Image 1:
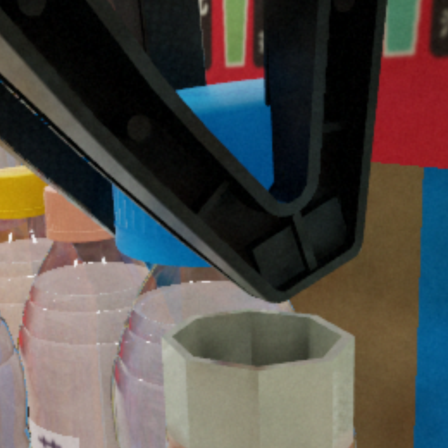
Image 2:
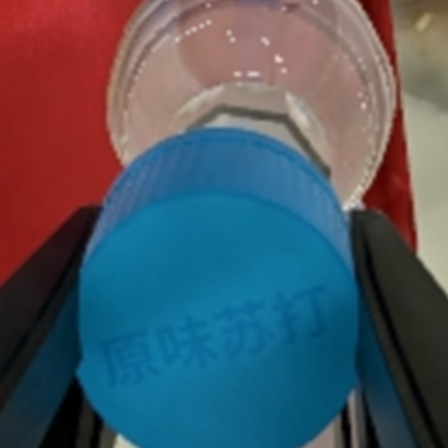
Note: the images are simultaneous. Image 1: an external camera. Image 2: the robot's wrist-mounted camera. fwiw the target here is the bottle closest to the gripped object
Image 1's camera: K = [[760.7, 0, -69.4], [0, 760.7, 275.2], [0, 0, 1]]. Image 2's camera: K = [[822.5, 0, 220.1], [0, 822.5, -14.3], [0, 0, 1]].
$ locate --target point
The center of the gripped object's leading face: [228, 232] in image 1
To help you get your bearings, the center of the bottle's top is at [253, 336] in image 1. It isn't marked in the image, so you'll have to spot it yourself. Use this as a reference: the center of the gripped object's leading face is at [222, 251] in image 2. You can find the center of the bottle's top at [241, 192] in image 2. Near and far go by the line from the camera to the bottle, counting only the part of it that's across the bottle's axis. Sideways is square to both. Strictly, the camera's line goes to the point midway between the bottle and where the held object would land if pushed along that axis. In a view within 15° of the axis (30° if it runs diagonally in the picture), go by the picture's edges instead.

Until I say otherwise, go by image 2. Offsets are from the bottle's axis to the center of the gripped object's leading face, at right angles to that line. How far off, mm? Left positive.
1.6 mm
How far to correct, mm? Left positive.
-1.6 mm
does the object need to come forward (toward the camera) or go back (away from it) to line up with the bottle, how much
forward, 2.5 mm
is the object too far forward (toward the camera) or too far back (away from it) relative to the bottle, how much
too far back, 2.5 mm
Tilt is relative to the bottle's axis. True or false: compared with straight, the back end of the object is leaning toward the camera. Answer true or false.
false
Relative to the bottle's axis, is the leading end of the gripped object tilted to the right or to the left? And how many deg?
1° left
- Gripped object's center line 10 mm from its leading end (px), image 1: [224, 163]
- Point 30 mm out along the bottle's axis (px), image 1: [248, 128]
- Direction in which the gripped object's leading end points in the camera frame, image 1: [0.17, 0.95, 0.28]
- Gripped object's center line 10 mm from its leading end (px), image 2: [219, 291]
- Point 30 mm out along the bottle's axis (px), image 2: [232, 285]
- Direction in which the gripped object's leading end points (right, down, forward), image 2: [0.03, -0.12, 0.99]
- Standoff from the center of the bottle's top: 15.5 mm
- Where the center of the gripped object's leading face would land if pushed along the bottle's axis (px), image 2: [227, 207]
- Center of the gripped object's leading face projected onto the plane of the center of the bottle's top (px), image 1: [231, 335]
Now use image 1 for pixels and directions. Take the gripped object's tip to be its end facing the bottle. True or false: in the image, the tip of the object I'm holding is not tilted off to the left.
True
